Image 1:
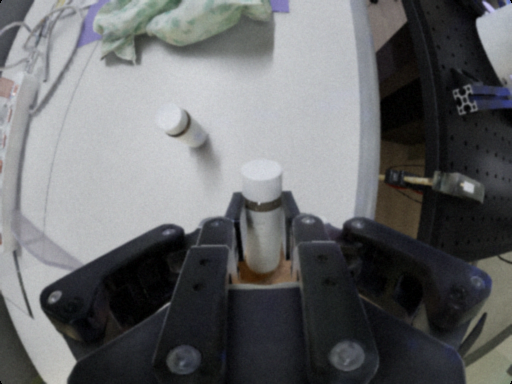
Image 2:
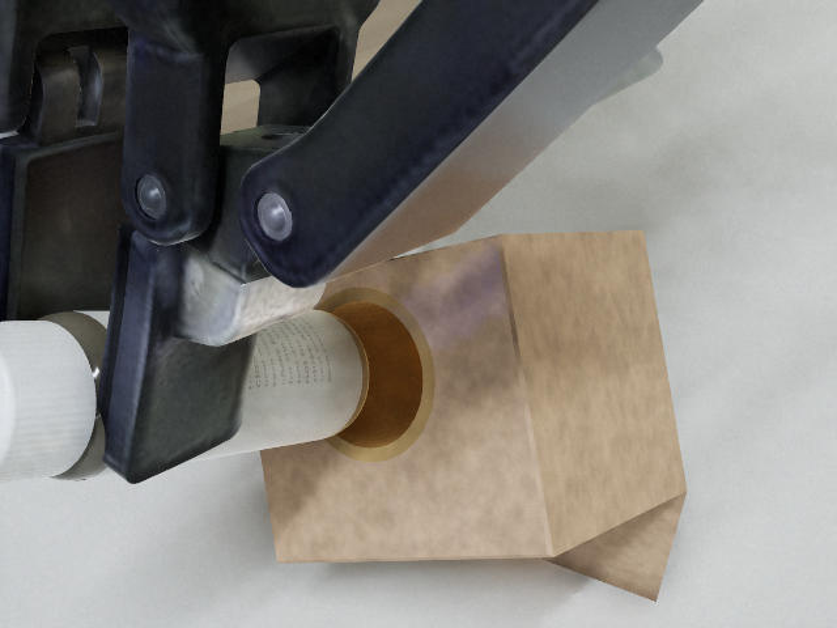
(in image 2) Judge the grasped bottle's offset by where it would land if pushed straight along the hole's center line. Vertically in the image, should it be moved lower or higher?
Lower
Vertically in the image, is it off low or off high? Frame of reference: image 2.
High
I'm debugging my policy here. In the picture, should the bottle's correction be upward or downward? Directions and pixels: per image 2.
Downward
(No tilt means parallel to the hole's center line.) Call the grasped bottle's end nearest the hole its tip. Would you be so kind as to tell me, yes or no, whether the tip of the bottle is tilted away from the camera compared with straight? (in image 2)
Yes
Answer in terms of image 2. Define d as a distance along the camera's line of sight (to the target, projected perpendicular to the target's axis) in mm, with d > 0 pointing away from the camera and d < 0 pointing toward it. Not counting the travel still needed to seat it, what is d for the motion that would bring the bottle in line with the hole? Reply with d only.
-8.3
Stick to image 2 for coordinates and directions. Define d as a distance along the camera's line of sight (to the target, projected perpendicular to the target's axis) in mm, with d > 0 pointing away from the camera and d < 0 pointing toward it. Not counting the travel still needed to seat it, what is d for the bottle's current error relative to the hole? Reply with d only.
8.3
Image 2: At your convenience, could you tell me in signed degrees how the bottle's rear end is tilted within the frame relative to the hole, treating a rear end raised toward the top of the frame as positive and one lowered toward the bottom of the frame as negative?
+3°
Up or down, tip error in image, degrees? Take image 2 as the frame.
Down 3°
